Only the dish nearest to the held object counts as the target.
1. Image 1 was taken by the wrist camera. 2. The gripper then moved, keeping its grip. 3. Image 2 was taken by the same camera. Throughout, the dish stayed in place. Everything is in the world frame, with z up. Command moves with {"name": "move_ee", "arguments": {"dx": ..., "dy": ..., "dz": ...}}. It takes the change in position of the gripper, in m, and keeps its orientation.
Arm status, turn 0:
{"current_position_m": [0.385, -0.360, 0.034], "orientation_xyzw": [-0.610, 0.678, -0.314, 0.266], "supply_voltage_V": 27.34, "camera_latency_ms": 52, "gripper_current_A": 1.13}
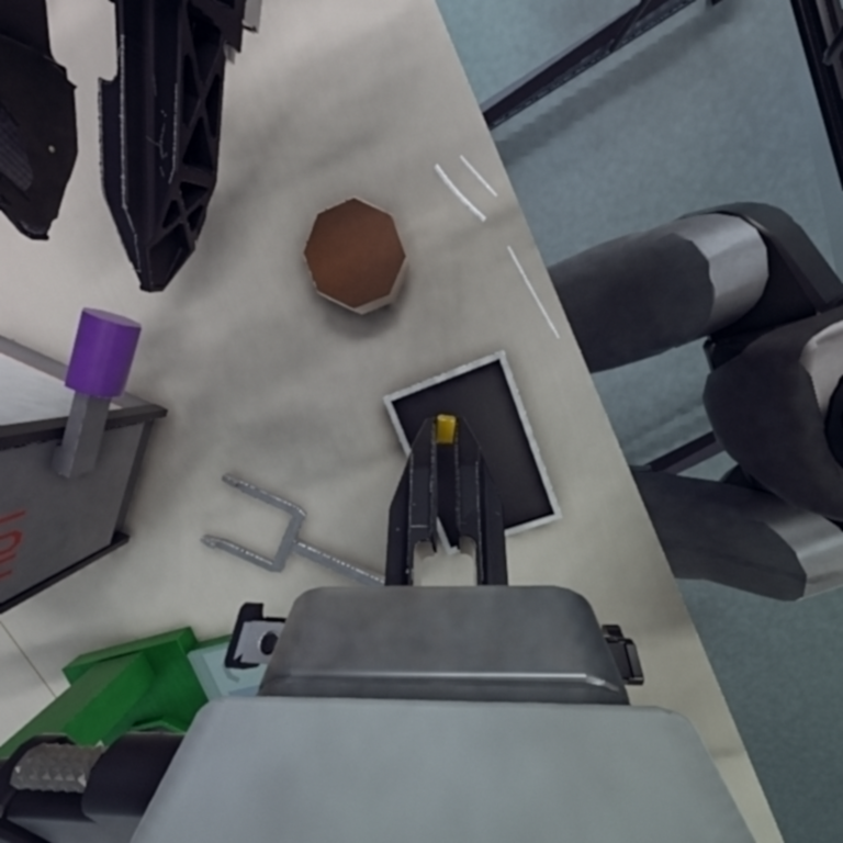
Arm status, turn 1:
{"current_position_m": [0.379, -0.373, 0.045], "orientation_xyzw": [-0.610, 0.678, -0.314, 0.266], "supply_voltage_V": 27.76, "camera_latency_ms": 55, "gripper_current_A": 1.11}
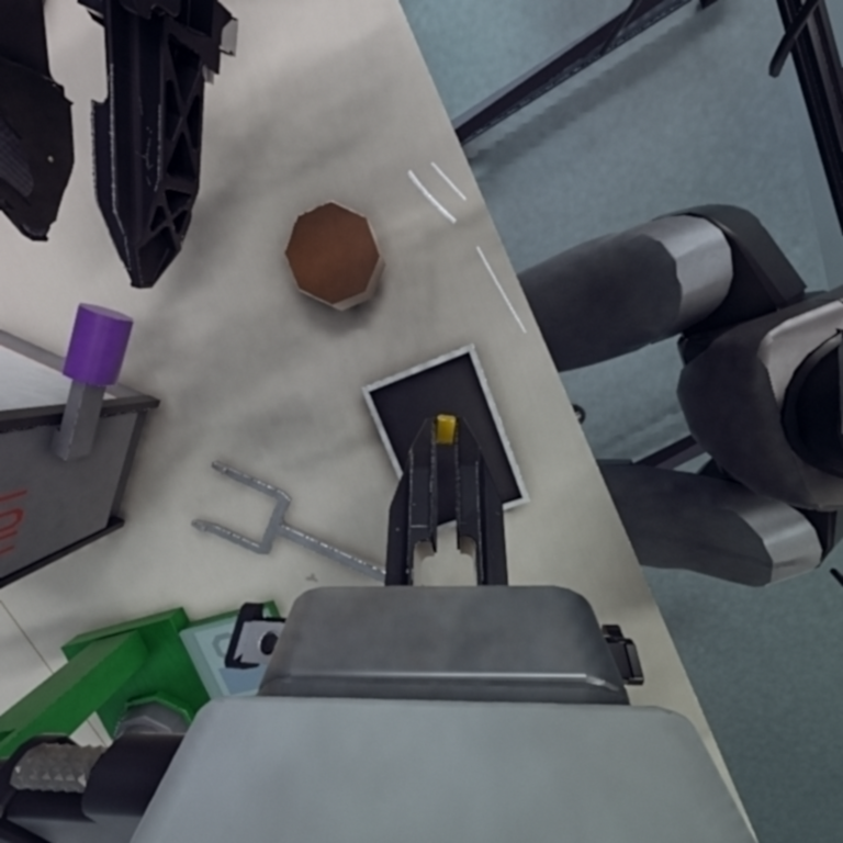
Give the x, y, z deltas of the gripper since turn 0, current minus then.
[-0.006, -0.013, 0.011]

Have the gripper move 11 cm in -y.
{"name": "move_ee", "arguments": {"dx": 0.000, "dy": -0.110, "dz": 0.000}}

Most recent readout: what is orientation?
[-0.610, 0.678, -0.314, 0.266]
